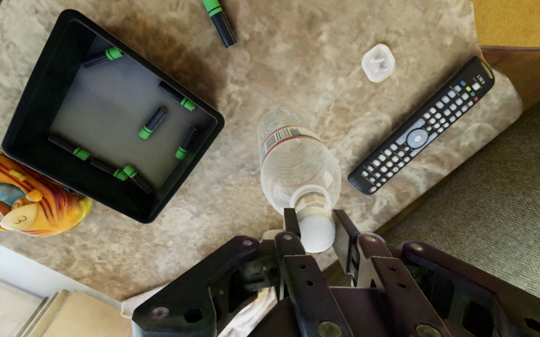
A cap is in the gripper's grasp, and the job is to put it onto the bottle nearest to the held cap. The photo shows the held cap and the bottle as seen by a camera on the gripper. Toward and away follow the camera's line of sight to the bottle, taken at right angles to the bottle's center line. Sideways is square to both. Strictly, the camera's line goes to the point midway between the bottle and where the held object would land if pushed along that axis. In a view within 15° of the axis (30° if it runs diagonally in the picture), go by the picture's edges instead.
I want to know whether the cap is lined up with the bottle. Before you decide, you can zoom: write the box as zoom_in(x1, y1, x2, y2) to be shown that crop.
zoom_in(250, 180, 350, 280)
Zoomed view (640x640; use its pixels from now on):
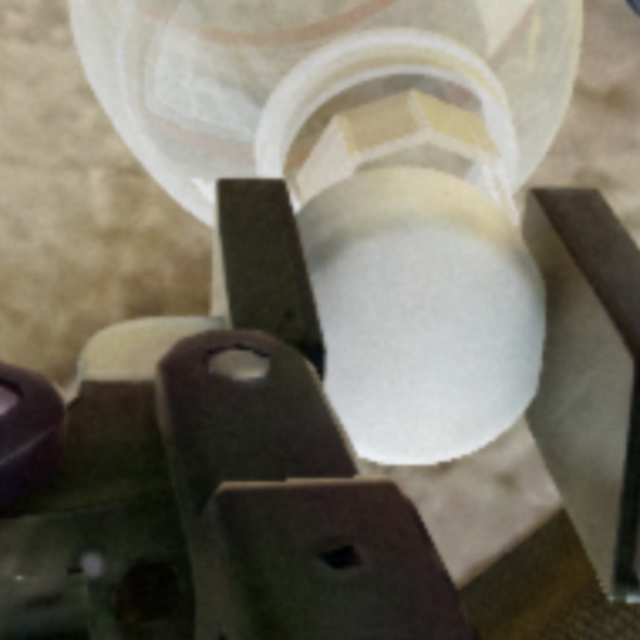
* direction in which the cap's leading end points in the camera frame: [-0.01, -0.20, 0.98]
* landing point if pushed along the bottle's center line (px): (384, 260)
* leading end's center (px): (397, 294)
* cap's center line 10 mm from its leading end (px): (414, 338)
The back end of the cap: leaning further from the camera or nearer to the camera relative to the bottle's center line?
nearer
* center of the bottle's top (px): (415, 221)
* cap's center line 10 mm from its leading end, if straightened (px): (420, 360)
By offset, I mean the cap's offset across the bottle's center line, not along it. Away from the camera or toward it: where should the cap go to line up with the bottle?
Toward it
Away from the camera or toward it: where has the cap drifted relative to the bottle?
Away from it
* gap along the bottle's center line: 5.7 mm
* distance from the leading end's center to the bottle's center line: 5.4 mm
